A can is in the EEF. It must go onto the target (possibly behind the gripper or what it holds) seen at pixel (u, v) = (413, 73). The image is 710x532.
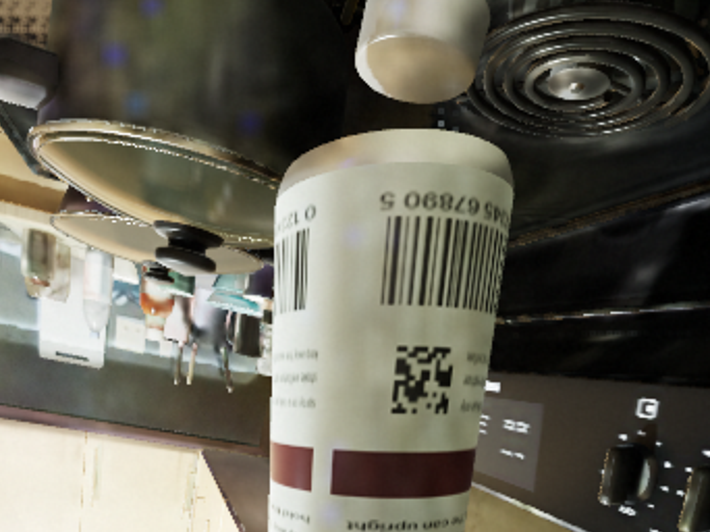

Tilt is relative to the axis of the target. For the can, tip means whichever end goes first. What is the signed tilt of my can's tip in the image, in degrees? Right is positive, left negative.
-10°
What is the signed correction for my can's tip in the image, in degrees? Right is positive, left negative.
10°
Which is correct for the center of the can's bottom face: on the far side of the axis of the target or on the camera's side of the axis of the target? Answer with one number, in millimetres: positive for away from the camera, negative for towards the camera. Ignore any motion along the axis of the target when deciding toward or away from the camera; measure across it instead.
0
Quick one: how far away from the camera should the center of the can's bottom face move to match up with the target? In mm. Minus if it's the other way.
0
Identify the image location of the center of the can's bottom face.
(391, 177)
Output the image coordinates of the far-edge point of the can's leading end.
(383, 212)
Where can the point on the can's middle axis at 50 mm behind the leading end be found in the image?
(373, 406)
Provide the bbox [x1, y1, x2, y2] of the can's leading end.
[282, 125, 511, 212]
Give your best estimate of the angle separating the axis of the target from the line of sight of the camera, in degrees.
66 deg
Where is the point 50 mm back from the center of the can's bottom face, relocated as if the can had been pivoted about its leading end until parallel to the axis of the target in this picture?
(340, 402)
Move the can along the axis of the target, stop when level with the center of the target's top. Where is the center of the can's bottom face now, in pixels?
(415, 74)
